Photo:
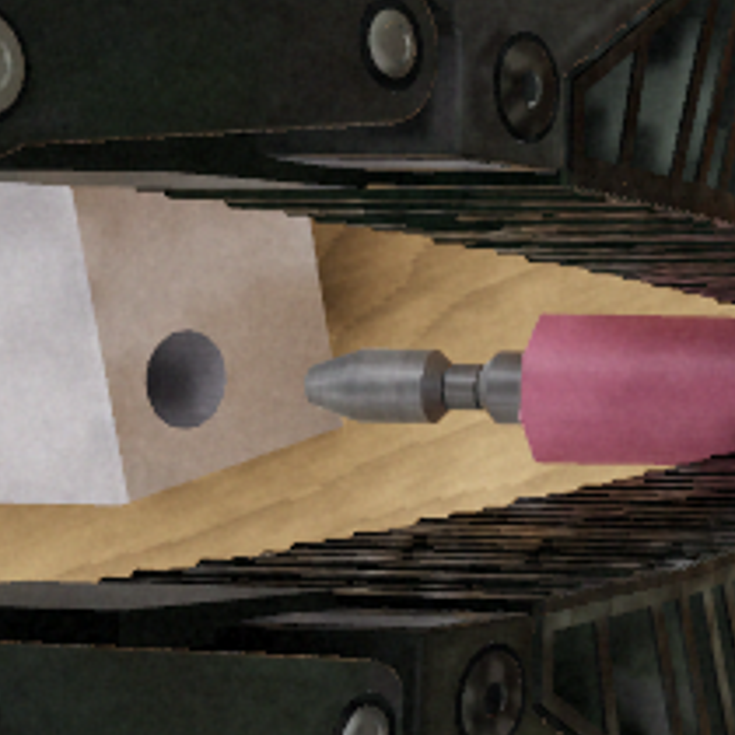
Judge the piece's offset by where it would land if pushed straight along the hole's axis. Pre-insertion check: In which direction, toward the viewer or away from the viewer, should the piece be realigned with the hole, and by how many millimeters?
Away from the viewer, 3.8 mm

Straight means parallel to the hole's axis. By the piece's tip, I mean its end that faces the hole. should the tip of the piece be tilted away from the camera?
yes

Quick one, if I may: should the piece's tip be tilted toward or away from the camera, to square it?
Away
